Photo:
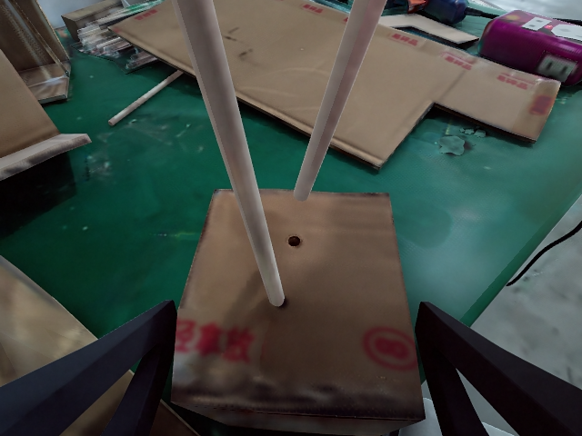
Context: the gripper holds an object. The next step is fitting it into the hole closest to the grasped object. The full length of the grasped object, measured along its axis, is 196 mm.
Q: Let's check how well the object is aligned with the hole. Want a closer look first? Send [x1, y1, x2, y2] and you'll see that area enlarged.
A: [200, 80, 410, 290]
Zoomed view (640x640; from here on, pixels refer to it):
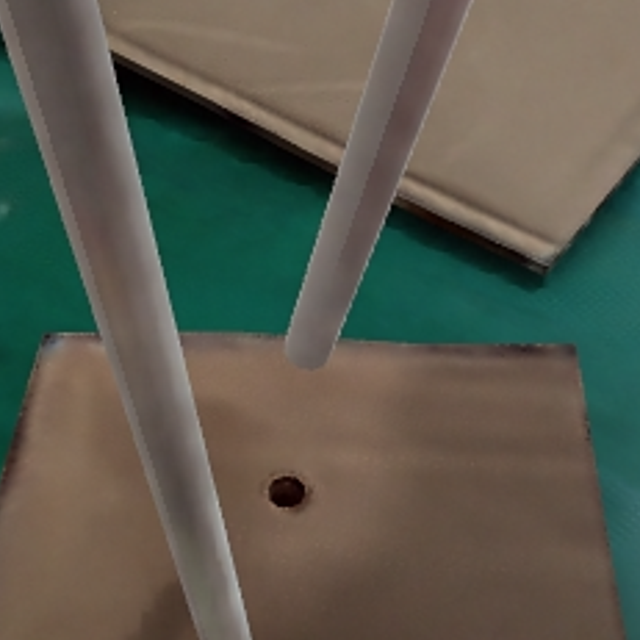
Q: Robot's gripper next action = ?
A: Tilt the object's top 10.6 deg to the left and 11.6 deg further from the camera, pivoting on its leading end. Move the object 2 mm to the left and 1 mm nearer to the camera. Then push it straight in.
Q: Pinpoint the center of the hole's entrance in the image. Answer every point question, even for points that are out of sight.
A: [286, 492]
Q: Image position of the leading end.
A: [306, 353]
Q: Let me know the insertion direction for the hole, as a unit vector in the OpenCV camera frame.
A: [0.03, 0.63, 0.77]
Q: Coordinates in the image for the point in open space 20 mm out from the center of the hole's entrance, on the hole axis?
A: [283, 378]
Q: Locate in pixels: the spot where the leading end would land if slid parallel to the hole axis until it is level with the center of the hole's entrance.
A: [306, 487]
